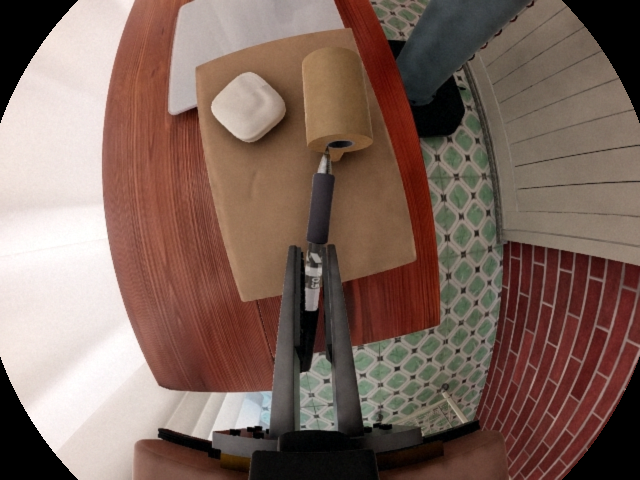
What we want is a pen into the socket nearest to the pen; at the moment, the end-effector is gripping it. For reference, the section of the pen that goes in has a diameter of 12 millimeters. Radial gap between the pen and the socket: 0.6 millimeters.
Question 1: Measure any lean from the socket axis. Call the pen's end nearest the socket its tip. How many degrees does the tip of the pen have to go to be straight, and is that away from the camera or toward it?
3.5°, away from the camera
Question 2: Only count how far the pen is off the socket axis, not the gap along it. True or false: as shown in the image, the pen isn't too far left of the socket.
False
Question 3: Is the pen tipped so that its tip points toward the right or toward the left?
Its tip points toward the right.
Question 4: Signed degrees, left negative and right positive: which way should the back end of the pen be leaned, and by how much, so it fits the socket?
+10.8°
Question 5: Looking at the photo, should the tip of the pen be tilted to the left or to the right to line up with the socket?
To the left.
